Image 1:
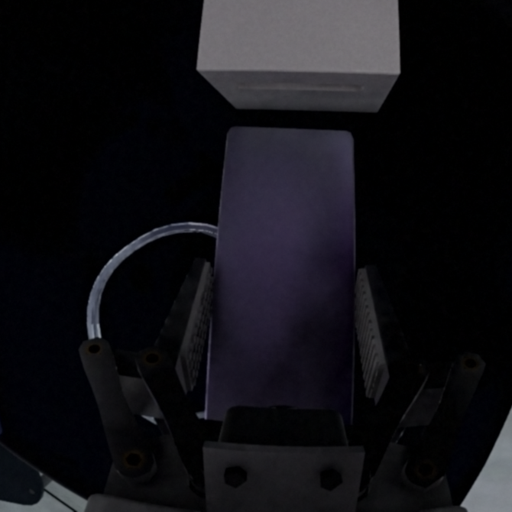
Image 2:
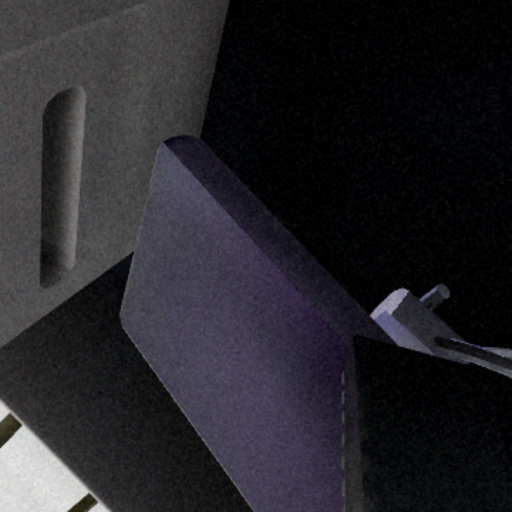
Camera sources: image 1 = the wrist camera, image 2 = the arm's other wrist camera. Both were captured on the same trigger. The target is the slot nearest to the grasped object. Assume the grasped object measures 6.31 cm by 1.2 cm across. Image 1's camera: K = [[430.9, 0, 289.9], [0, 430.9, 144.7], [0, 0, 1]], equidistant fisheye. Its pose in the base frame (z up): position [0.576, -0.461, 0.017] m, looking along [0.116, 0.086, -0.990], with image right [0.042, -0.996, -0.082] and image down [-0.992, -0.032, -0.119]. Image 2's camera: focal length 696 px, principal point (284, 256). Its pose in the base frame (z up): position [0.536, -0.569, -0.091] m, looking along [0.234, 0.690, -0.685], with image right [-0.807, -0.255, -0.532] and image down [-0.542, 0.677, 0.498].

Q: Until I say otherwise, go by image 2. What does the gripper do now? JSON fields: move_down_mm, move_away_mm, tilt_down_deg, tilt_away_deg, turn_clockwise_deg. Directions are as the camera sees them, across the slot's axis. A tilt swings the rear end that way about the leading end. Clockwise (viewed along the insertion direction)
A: {"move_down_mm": 6.1, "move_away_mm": -9.7, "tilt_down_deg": -13, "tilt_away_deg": 13, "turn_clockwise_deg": -5}
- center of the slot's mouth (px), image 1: (298, 86)
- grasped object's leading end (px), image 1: (290, 130)
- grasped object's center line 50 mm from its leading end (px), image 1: (286, 227)
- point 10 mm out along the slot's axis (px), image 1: (297, 106)
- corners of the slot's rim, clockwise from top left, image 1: (231, 82), (364, 85), (362, 91), (236, 88)
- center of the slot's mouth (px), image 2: (60, 198)
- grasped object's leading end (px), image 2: (150, 232)
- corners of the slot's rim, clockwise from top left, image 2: (42, 99), (87, 80), (74, 271), (39, 295)
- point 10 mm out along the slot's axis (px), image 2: (91, 220)
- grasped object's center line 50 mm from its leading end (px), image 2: (267, 376)
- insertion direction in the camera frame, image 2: [-0.81, -0.54, 0.23]
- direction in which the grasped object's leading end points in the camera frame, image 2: [-0.60, -0.65, 0.46]
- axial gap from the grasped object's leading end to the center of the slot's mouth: 20.2 mm
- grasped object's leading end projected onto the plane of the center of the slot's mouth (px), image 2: (91, 190)
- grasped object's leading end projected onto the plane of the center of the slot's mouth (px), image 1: (292, 91)
